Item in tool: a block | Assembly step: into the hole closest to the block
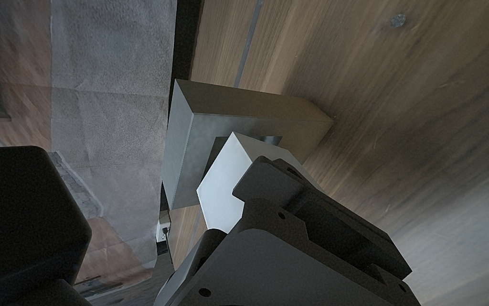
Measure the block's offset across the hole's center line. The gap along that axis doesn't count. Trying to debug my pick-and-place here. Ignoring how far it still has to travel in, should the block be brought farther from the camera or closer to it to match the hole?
Farther
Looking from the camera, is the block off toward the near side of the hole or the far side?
Near side
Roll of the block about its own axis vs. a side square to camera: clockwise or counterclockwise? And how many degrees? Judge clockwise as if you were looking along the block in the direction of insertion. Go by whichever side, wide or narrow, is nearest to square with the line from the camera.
36° counterclockwise
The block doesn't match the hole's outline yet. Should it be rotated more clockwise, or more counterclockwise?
It should be rotated more counterclockwise.
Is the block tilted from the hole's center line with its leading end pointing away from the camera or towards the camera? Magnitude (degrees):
7° away
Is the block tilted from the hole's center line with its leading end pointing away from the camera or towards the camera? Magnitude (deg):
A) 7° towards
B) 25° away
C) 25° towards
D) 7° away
D
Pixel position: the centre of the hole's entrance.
(239, 164)
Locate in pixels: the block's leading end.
(244, 169)
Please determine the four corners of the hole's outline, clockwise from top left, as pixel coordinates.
(215, 136), (283, 136), (255, 182), (196, 192)
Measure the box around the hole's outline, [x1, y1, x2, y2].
[196, 136, 283, 192]
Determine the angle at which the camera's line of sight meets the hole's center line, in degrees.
56
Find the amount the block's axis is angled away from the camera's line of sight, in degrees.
51
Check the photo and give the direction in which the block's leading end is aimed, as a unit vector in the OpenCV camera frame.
[-0.38, -0.62, 0.69]
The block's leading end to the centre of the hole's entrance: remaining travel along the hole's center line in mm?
10.6 mm
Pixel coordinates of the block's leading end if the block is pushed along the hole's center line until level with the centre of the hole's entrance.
(239, 161)
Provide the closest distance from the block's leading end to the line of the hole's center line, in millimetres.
5.8
